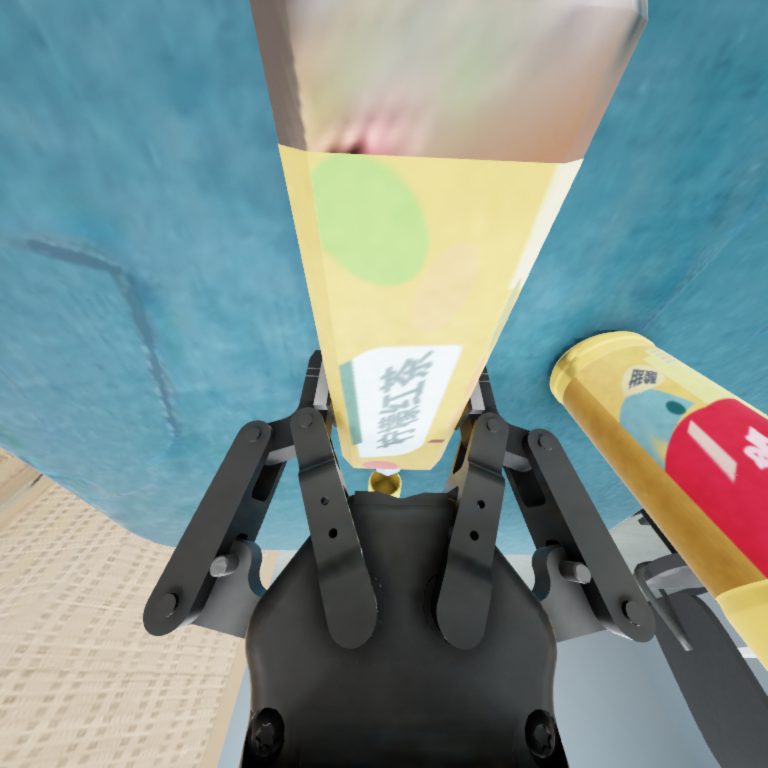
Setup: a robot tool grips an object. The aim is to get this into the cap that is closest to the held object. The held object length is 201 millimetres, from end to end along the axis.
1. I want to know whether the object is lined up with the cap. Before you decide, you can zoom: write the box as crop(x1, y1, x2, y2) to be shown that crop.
crop(290, 350, 480, 540)
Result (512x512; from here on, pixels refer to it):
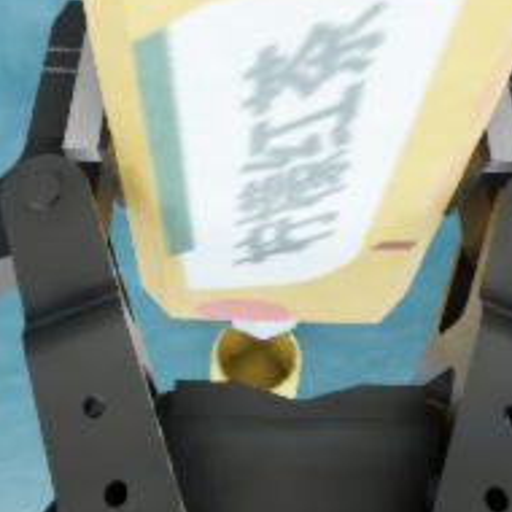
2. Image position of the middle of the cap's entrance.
(256, 353)
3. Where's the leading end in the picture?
(263, 298)
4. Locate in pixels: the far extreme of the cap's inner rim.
(259, 319)
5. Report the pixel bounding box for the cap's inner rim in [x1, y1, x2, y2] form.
[217, 319, 294, 390]
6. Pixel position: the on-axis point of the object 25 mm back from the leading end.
(268, 258)
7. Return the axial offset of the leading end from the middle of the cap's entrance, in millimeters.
36
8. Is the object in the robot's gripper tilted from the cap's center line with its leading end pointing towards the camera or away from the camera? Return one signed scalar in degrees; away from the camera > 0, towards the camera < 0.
10.5
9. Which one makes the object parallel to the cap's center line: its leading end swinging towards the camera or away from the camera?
towards
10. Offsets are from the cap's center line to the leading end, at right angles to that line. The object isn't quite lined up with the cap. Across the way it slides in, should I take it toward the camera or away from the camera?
away
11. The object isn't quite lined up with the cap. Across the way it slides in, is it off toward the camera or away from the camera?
toward
